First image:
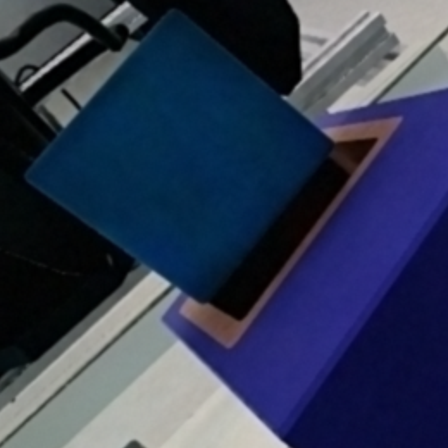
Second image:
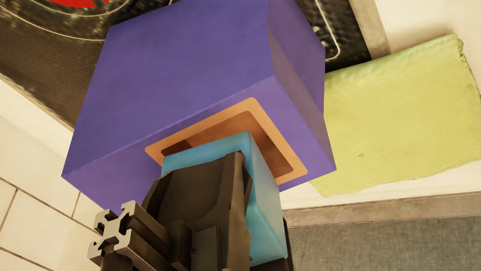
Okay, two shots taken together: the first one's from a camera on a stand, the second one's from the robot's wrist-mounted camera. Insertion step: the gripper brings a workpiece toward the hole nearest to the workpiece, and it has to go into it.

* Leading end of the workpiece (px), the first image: [257, 210]
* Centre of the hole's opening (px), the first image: [281, 222]
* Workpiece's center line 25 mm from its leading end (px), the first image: [125, 107]
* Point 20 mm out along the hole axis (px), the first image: [181, 143]
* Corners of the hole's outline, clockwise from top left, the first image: [313, 144], [381, 136], [240, 324], [196, 295]
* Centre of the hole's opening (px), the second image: [228, 160]
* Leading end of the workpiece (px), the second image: [222, 171]
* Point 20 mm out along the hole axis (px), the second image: [230, 207]
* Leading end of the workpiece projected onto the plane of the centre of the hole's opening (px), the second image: [222, 161]
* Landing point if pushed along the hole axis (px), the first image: [280, 228]
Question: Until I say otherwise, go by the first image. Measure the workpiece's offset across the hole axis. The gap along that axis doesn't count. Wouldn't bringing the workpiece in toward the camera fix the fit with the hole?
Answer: No
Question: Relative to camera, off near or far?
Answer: Near
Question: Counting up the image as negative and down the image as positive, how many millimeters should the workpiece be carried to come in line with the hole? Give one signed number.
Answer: -0.9 mm
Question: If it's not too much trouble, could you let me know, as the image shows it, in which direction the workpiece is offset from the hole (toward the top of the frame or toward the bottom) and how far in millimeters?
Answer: Toward the bottom of the frame, 0.9 mm
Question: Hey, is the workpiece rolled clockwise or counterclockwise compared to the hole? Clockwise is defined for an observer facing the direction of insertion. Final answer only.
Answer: Clockwise
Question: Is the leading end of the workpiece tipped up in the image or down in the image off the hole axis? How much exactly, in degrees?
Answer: 0 degrees
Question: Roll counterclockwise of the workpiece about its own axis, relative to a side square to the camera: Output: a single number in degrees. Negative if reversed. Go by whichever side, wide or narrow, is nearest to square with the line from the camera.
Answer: -1
